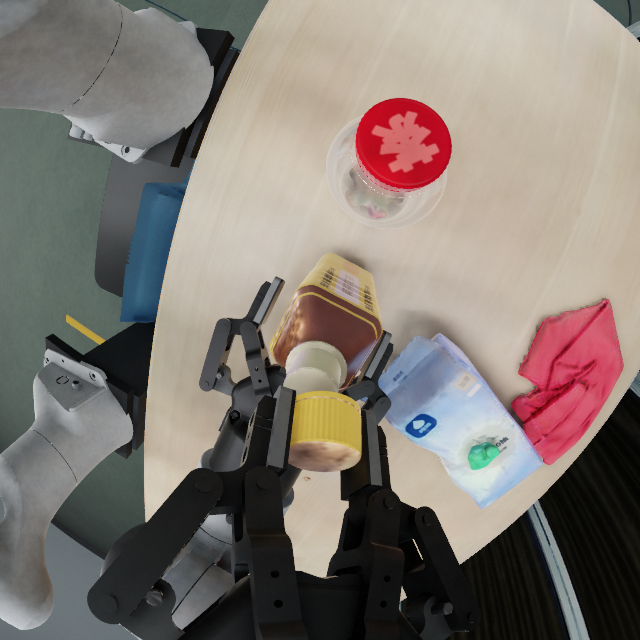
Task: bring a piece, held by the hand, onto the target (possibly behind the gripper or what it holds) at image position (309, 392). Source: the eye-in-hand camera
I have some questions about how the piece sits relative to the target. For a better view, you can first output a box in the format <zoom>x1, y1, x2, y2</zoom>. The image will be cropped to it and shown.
<zoom>270, 360, 400, 490</zoom>
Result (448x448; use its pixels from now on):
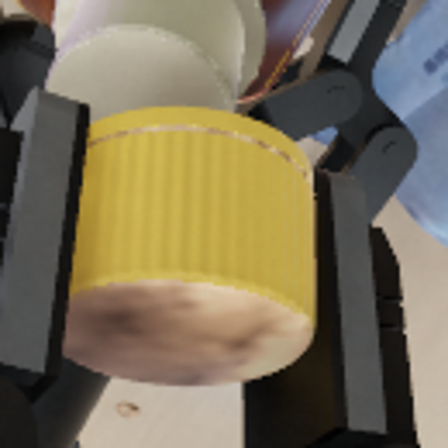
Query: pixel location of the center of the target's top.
[137, 111]
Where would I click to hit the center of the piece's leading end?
[184, 179]
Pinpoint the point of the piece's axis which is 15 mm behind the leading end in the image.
[178, 285]
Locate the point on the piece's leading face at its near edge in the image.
[211, 107]
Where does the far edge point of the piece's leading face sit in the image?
[161, 238]
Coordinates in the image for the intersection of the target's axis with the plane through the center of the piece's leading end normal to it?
[125, 154]
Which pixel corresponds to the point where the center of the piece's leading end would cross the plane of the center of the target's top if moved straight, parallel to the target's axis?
[192, 134]
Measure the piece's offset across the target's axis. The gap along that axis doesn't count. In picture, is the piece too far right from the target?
Yes
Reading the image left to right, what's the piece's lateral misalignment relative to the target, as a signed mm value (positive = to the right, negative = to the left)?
+8 mm
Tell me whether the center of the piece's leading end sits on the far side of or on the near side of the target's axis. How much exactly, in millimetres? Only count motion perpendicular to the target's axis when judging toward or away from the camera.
2 mm to the far side
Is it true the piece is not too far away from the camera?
No
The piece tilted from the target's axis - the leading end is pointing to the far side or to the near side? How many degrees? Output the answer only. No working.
21° to the near side
